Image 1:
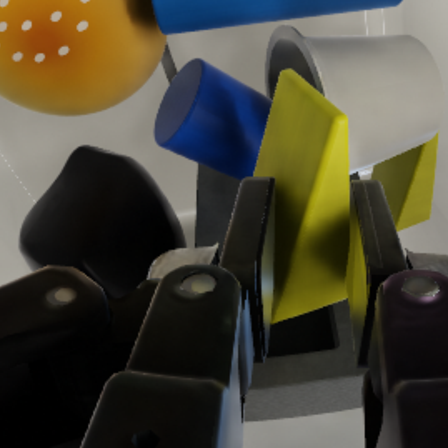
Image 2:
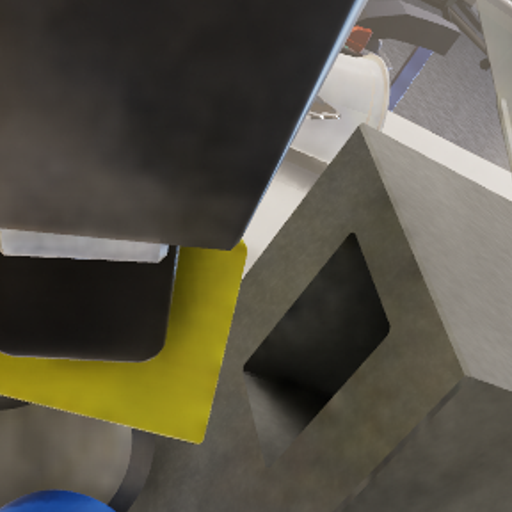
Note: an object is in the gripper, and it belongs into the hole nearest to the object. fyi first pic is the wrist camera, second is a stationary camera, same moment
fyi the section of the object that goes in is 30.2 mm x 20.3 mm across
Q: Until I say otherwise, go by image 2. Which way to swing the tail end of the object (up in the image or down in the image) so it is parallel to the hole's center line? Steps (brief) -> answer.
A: Leading end at (211, 316)
10 mm back along its center line: (136, 308)
If it were straight, that would be at (144, 294)
The difference has a component of 15.8 px down in the image
At about 7.57 px/mm, that's 15.8 / 7.57 = 2.1 mm
Its tail end leans asin(2.1 / 10) = 12° that way, so its leading end points up in the image
Answer: Up
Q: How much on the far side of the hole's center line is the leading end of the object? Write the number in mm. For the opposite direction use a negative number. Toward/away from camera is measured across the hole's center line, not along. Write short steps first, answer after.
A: Image 2: leading end at (211, 316), hole at (309, 350)
Image 1: leading end at (288, 272), hole at (291, 302)
Let g be the gap along the axis, d the offset away from image 2's camera, and s the offset downward in image 2
s ≈ -0.2 mm
In image 2 it looks 14.2 mm out along the axis: 0.85 g + 0.53 d = 14.2
In image 1 it looks 0.7 mm across the axis (right is positive): 0.83 d - 0.55 s = 0.7
Solving: g = 16.3 mm, d = 0.7 mm
Answer: 0.7
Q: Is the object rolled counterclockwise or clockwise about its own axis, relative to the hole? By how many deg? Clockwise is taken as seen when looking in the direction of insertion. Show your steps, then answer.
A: Across its leading end, its midline runs from (190, 409) to (234, 214)
Matched to the hole, that would run from (185, 391) to (239, 230)
So it's rolled about 16° counterclockwise
Answer: 16° counterclockwise
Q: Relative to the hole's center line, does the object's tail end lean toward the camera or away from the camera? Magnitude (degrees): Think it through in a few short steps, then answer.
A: If it were straight, the object would be seen about 64° from end-on
It's seen about 75° from end-on
Its tail end leans 75 - 64 = 11° away from the camera, so its leading end points toward the camera
Answer: 11° away
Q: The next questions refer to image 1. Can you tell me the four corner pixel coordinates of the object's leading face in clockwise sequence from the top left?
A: (233, 247), (303, 227), (352, 298), (269, 326)
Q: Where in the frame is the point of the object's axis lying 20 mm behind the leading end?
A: (279, 208)
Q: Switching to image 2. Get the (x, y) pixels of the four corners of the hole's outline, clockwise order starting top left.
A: (353, 228), (392, 330), (266, 471), (241, 367)
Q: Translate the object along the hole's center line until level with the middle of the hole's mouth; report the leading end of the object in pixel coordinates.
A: (307, 349)
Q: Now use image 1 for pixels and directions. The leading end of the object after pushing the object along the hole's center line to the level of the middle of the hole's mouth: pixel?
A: (293, 301)
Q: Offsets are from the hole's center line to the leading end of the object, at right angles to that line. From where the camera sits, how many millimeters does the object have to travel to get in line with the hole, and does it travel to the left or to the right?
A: 0.7 mm, to the left
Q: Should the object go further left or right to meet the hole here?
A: left
